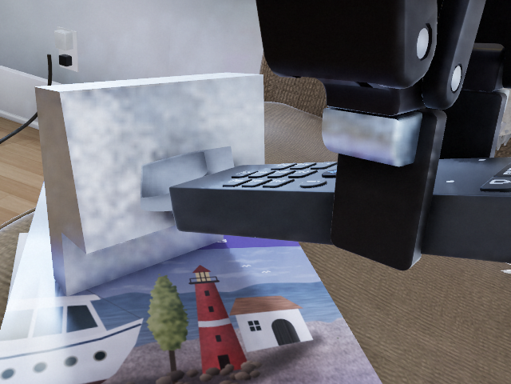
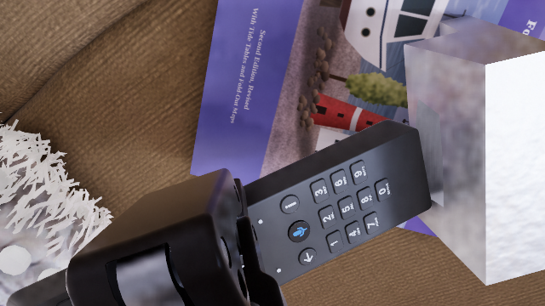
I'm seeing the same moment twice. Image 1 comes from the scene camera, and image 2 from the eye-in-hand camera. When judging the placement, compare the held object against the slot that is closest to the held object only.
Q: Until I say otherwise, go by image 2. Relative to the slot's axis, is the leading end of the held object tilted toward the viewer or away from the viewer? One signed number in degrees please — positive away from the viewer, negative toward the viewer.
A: 7

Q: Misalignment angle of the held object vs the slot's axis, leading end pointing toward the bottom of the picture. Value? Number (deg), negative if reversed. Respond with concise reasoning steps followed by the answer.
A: Leading end at (412, 161)
50 mm back along its center line: (322, 205)
If it were straight, that would be at (312, 186)
The difference has a component of 20.7 px toward the bottom of the picture
At about 2.17 px/mm, that's 20.7 / 2.17 = 9.5 mm
Its rear end leans asin(9.5 / 50) = 11° that way, so its leading end points toward the top of the picture
So: -11

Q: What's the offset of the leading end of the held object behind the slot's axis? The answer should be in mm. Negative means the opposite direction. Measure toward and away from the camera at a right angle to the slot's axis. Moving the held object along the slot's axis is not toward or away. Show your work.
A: Image 2: leading end at (412, 161), slot at (428, 154)
Image 1: leading end at (210, 199), slot at (191, 180)
Let g be the gap along the axis, d the offset away from image 2's camera, and s the offset downward in image 2
s ≈ 1.4 mm
In image 2 it looks 8.0 mm out along the axis: 0.91 g + 0.41 d = 8.0
In image 1 it looks 5.0 mm across the axis (down is positive): 0.54 d - 0.84 s = 5.0
Solving: g = 3.6 mm, d = 11.4 mm
So: 11.4
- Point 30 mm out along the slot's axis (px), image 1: (235, 196)
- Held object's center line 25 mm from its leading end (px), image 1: (251, 201)
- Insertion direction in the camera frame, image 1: [-0.66, -0.23, 0.71]
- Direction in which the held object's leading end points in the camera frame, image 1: [-0.72, -0.01, 0.69]
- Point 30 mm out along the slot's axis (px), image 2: (366, 169)
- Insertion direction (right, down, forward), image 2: [0.97, -0.23, 0.08]
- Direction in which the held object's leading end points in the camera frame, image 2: [0.89, -0.40, 0.22]
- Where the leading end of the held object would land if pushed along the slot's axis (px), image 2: (419, 159)
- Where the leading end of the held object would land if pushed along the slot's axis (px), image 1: (205, 197)

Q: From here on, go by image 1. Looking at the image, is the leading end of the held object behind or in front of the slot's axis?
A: Behind
